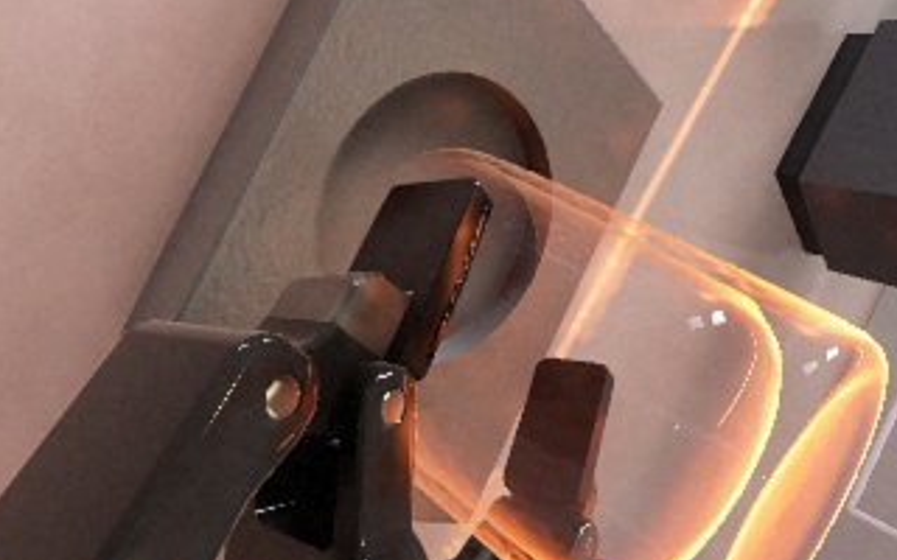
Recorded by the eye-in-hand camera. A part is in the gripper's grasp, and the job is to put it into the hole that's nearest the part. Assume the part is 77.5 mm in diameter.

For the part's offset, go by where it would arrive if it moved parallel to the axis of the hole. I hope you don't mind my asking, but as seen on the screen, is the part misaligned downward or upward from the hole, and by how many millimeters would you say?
Downward, 17.8 mm
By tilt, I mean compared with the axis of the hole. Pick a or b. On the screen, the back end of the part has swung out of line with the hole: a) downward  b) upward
a
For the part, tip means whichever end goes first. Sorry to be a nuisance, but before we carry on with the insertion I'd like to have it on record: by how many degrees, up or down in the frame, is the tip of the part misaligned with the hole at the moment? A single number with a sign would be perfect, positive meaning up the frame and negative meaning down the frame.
+4.3°
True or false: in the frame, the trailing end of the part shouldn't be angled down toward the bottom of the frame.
True
